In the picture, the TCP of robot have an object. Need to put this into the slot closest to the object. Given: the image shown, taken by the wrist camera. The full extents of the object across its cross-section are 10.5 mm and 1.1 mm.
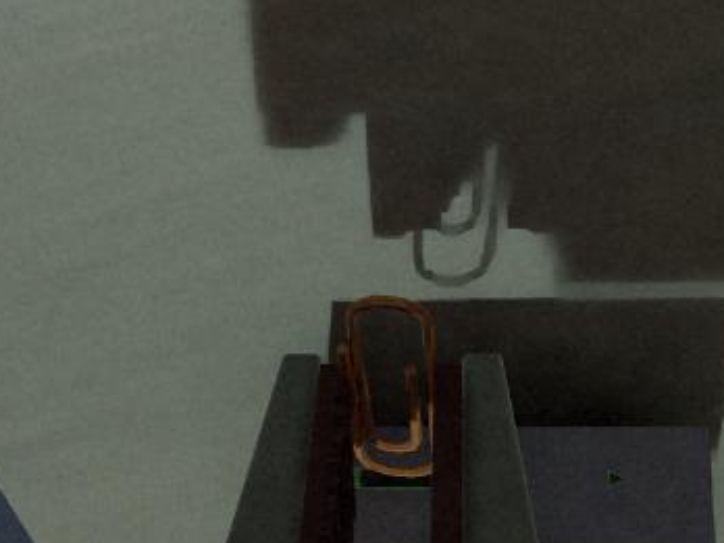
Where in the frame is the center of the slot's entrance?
x=405, y=478

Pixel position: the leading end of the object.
x=400, y=472

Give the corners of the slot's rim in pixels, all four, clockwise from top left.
x=358, y=469, x=452, y=469, x=452, y=487, x=357, y=487

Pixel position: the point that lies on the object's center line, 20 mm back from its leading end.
x=392, y=407

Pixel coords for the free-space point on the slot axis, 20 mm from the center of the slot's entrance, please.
x=399, y=427

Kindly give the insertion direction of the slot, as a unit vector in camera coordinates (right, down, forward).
[0.08, 0.36, 0.93]

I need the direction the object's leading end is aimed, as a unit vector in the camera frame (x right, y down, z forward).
[0.08, 0.43, 0.90]

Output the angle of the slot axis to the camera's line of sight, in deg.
17

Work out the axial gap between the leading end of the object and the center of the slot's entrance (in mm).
5.2

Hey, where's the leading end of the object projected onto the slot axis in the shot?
x=403, y=465

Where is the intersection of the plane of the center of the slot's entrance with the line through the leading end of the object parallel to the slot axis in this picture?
x=402, y=485

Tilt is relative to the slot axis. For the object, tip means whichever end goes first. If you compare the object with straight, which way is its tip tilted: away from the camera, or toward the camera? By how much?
Toward the camera, 4 degrees

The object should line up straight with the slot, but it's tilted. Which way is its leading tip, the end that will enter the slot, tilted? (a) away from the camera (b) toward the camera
b

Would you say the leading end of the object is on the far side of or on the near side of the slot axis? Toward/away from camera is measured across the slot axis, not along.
Near side

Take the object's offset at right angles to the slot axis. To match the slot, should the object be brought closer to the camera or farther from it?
Farther

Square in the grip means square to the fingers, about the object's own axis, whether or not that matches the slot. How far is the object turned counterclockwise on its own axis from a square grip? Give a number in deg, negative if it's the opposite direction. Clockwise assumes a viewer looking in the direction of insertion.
-7

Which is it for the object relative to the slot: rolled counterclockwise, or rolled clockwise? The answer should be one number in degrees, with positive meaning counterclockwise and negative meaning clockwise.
-6
